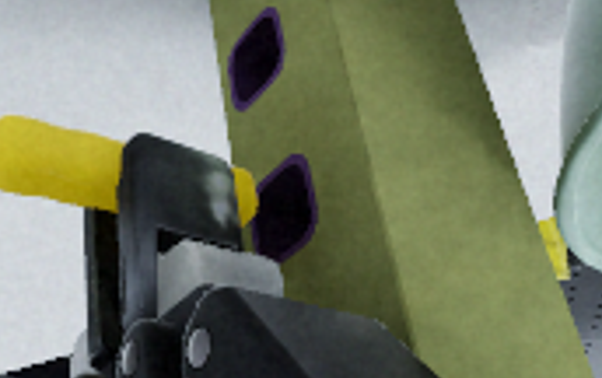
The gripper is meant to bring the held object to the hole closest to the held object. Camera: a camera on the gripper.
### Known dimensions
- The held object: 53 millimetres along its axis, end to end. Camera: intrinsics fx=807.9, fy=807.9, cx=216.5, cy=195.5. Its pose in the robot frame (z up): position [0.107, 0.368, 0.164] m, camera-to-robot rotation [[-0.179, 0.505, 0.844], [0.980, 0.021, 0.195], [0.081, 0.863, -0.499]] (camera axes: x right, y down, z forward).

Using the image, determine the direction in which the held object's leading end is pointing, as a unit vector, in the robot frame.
[0.37, 0.93, -0.02]
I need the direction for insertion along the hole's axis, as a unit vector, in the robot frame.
[0.37, 0.93, 0.00]
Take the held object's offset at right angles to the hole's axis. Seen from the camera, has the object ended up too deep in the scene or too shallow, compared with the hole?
Too deep
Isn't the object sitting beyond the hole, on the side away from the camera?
Yes
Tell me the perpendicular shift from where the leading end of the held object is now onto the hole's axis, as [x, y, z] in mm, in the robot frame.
[-2.2, 0.9, 1.5]
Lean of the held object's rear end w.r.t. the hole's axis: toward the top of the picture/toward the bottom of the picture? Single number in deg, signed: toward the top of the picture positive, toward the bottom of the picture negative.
-1
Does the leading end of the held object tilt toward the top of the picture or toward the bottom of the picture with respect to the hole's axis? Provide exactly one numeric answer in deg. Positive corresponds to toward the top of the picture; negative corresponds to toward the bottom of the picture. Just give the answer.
1
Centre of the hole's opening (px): (281, 212)
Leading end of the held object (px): (245, 204)
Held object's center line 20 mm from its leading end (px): (158, 185)
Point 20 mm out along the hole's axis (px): (196, 191)
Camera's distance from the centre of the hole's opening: 16.4 cm
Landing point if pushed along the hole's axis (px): (273, 211)
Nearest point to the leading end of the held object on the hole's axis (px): (253, 205)
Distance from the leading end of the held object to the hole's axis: 2.8 mm
